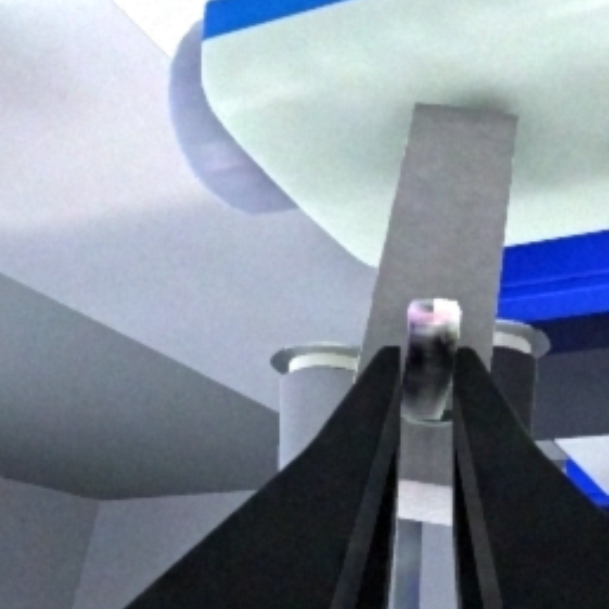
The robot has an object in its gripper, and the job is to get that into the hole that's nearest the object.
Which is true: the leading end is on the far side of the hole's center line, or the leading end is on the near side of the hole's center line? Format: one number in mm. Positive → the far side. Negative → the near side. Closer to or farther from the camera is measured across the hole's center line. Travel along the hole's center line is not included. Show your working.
Leading end at (421, 408), hole at (436, 403)
Gap along the axis ≈ 15.6 mm
Pushed straight in, it lands at (419, 432)
Its miss has a component of 30.9 px to the near side
Scale that way ≈ 5.43 px/mm
Offset = 30.9 / 5.43 = 5.7 mm
So: -5.7

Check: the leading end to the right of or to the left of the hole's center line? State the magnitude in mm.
left, 2.6 mm

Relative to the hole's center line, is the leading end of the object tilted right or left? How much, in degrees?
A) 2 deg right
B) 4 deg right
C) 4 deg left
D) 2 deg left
D

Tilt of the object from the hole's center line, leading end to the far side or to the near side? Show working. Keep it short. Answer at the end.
If it were straight, the object would be seen about 16° from end-on
It's seen about 31° from end-on
Its back end leans 31 - 16 = 15° to the far side, so its leading end points to the near side
So: near side
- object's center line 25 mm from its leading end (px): (433, 315)
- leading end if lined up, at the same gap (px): (439, 375)
